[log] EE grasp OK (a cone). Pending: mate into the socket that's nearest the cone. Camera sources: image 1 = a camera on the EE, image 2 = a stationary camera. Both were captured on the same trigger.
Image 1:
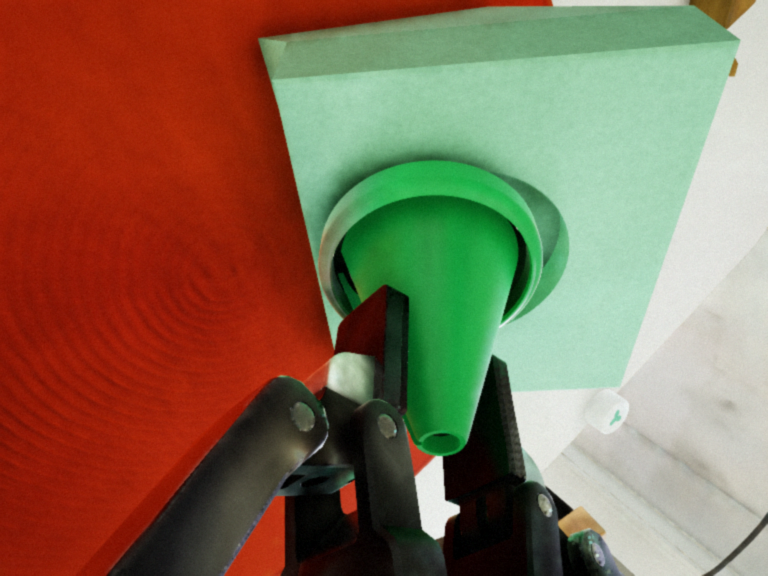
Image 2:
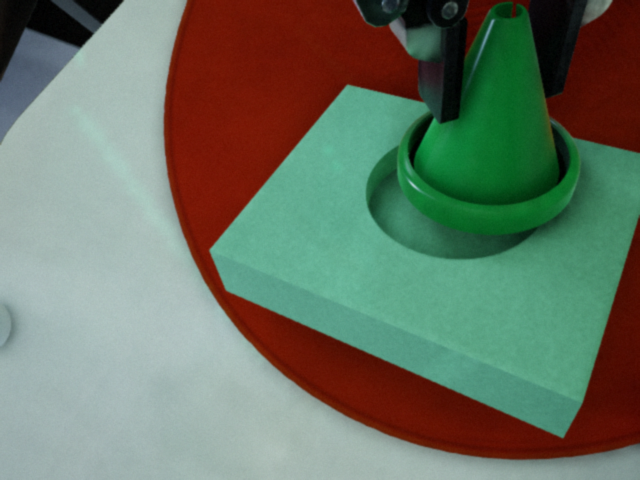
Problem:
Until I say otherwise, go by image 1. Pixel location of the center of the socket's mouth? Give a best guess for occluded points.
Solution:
(459, 264)

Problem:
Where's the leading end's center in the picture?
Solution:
(428, 255)

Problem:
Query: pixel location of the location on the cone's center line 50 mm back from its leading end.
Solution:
(436, 378)

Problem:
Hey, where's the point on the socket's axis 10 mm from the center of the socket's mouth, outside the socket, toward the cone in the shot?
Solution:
(462, 283)

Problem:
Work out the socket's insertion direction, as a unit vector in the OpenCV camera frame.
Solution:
[0.01, -0.68, 0.73]

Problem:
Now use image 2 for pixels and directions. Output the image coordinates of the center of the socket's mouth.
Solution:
(454, 189)

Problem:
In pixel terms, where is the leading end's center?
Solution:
(483, 170)

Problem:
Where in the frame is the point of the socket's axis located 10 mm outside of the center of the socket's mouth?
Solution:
(456, 171)

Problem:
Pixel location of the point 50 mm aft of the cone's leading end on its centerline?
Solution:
(500, 63)

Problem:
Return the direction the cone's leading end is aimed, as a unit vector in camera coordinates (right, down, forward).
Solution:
[0.10, 0.64, 0.76]

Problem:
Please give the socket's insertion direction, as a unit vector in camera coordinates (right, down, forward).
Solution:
[0.12, 0.64, 0.76]

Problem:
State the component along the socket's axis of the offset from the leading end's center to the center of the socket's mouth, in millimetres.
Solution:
4 mm

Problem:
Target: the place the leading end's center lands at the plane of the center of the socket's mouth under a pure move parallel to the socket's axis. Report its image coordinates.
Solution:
(482, 178)

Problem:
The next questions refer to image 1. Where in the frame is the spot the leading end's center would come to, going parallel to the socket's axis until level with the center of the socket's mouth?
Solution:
(427, 247)

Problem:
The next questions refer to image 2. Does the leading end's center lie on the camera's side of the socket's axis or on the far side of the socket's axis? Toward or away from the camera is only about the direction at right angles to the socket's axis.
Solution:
far side

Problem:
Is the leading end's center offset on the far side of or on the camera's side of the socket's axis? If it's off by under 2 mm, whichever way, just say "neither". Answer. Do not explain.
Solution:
far side

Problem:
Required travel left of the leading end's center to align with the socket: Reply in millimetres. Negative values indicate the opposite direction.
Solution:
11

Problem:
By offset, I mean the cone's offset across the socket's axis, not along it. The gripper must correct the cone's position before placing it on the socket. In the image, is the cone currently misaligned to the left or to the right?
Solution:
To the right

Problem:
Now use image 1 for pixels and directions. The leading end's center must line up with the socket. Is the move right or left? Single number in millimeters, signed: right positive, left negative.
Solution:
10

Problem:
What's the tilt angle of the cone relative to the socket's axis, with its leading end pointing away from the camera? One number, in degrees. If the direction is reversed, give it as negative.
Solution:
1
